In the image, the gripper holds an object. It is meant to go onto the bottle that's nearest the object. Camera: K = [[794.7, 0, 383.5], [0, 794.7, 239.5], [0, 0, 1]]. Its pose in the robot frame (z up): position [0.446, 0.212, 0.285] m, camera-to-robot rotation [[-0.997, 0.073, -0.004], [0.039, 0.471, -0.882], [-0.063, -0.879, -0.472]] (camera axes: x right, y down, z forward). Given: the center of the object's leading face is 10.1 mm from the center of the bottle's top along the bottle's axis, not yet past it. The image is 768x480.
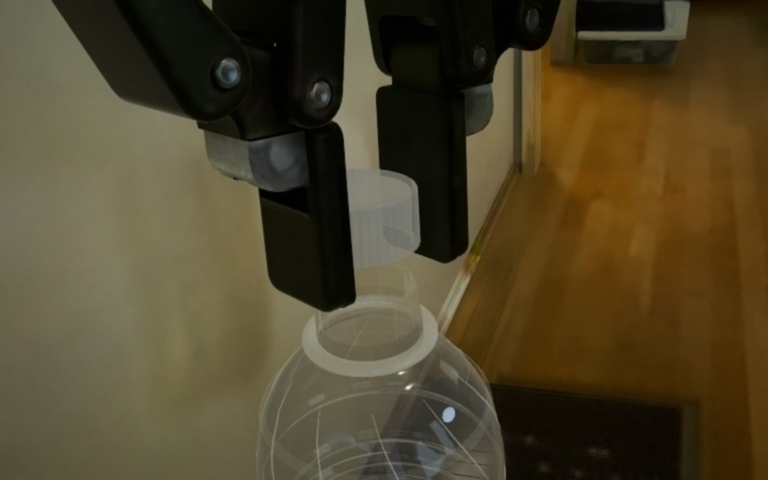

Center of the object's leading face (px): (354, 243)
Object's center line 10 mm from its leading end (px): (352, 201)
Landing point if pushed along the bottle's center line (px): (358, 282)
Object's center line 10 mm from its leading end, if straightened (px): (351, 203)
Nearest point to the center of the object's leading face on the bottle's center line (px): (362, 246)
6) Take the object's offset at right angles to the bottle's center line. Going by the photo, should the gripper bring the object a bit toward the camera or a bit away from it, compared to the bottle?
A bit toward the camera, 1 mm.
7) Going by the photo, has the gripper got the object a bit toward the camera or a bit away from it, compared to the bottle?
A bit away from the camera, 1 mm.
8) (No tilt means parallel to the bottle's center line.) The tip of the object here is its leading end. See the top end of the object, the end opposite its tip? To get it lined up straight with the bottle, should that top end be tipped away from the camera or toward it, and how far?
Toward the camera, 7 degrees.
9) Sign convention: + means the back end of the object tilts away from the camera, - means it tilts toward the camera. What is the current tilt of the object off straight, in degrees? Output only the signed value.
+7
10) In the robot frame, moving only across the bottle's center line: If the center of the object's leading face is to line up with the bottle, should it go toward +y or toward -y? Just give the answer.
+y
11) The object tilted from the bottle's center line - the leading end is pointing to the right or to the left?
Left
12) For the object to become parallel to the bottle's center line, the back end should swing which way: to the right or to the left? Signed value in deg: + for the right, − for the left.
-2
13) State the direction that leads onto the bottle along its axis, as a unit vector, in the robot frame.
[0.00, 0.00, -1.00]
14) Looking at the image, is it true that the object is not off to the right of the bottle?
Yes
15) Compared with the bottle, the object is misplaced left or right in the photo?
Left
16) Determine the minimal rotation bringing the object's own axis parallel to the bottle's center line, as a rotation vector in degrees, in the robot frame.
[-7, 2, 0]
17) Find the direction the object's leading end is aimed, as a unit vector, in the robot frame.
[0.03, 0.12, -0.99]
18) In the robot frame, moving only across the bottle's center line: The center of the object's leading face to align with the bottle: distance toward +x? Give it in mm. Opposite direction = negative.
-2
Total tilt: 7 deg
